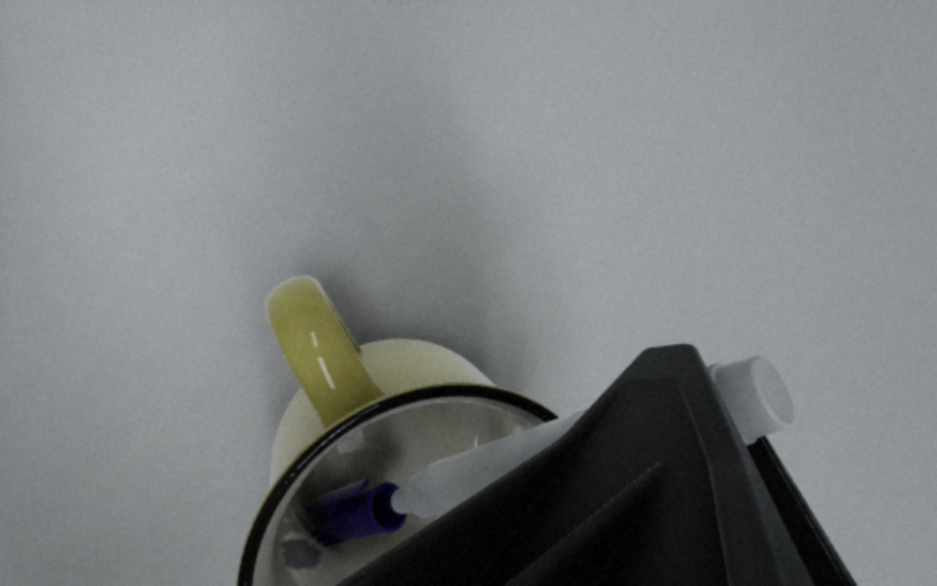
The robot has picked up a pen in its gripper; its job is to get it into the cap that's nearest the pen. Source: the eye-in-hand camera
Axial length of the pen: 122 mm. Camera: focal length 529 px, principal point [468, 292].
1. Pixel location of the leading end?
[388, 505]
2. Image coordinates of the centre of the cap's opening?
[389, 506]
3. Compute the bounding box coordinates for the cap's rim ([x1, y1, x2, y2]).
[372, 485, 405, 528]
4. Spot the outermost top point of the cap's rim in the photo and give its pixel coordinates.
[385, 486]
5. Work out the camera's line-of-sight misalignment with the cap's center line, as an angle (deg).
37 deg
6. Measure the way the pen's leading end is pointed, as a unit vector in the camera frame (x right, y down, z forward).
[-0.63, 0.42, 0.66]
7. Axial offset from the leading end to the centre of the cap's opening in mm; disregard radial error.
6 mm
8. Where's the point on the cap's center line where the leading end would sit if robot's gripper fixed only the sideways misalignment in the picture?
[399, 504]
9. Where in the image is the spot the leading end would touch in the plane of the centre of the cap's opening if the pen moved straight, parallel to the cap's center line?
[378, 507]
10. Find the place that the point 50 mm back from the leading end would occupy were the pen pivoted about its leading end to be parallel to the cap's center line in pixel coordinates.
[502, 473]
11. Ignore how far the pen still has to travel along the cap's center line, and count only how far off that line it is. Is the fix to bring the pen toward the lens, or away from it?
Away from the lens, 4 mm.
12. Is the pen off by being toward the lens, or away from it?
Toward the lens, 4 mm.
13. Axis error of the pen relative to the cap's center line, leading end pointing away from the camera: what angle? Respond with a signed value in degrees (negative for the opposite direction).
5
